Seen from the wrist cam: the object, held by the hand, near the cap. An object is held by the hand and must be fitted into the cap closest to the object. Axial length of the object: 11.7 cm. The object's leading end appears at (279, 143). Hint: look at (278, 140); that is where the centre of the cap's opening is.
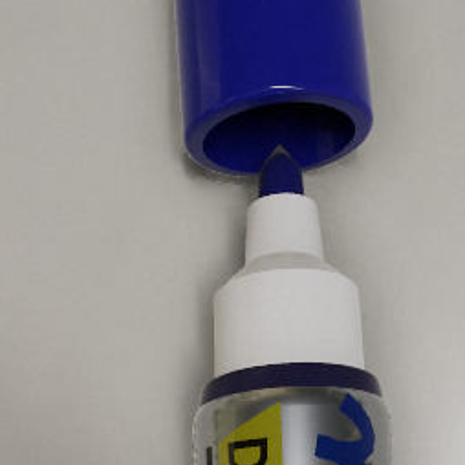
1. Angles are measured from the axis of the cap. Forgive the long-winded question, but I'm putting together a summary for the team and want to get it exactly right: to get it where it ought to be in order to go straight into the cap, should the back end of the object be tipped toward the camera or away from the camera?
Away
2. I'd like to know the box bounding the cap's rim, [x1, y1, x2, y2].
[203, 101, 354, 172]
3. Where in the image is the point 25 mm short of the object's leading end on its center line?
(289, 386)
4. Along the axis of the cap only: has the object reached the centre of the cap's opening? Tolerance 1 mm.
Yes
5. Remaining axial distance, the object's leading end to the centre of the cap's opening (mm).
0.2 mm
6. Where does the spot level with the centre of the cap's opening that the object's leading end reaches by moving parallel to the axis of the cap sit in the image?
(278, 141)
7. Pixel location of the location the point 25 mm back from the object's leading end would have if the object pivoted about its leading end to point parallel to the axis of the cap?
(300, 391)
